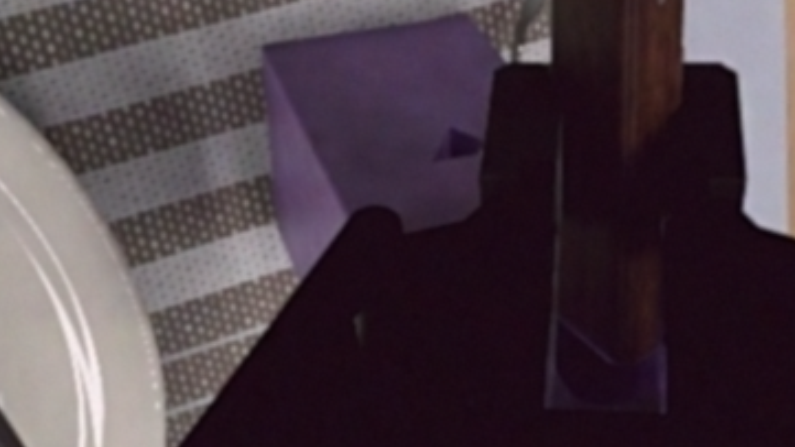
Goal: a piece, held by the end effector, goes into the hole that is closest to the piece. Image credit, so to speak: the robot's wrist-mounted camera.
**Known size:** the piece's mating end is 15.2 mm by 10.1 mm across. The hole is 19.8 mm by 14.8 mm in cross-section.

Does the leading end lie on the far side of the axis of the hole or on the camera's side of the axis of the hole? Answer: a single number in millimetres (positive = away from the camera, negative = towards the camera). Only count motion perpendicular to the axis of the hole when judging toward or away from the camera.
0

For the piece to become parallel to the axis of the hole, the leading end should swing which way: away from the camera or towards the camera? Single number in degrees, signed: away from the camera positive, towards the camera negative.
-11

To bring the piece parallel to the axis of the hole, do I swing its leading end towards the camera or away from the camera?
Towards

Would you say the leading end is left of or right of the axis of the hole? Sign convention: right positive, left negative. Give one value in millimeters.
0

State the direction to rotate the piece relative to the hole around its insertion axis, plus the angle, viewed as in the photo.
clockwise, 19°

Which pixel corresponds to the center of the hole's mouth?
(606, 353)

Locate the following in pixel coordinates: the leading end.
(609, 333)

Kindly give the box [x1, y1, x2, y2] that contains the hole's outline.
[536, 306, 679, 405]

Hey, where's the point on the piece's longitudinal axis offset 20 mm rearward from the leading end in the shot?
(612, 216)

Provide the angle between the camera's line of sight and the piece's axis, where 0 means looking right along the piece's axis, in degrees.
44

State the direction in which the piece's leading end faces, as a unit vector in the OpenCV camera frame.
[0.02, 0.80, 0.60]

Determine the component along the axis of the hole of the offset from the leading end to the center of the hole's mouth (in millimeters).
3

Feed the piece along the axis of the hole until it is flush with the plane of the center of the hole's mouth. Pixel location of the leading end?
(609, 355)

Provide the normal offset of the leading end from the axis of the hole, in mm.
0
